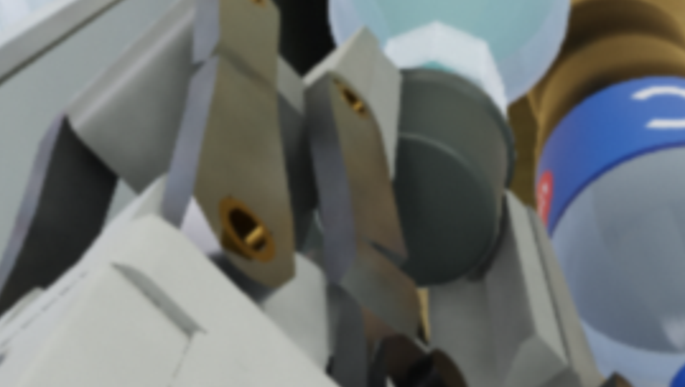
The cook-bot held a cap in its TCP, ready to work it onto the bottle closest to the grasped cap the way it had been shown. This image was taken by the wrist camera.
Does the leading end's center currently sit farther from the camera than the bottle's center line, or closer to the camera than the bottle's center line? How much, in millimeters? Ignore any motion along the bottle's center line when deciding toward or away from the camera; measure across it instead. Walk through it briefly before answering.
Leading end at [424, 151], bottle at [432, 124]
Gap along the axis ≈ 3.0 mm
Pushed straight on, it lands at [425, 144]
Its miss has a component of 21.2 px farther from the camera
Scale that way ≈ 4.29 px/mm
Offset = 21.2 / 4.29 = 4.9 mm
=> farther, 4.9 mm
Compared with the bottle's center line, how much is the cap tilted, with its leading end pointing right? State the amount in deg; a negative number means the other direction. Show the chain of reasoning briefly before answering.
Leading end at [424, 151]
20 mm back along its center line: [408, 199]
If it were straight, that would be at [417, 196]
The difference has a component of 9.0 px left
At about 5.31 px/mm, that's 9.0 / 5.31 = 1.7 mm
Its tail end leans asin(1.7 / 20) = 5° that way, so its leading end points right
=> 5
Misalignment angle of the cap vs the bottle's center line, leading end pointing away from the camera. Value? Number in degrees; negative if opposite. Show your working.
If it were straight, the cap would be seen about 26° from end-on
It's seen about 29° from end-on
Its tail end leans 29 - 26 = 3° farther from the camera, so its leading end points closer to the camera
=> -3
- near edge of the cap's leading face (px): [435, 68]
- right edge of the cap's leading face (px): [514, 168]
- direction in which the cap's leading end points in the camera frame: [0.22, -0.40, 0.89]
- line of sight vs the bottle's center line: 24°
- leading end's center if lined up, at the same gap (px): [431, 130]
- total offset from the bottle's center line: 5.0 mm
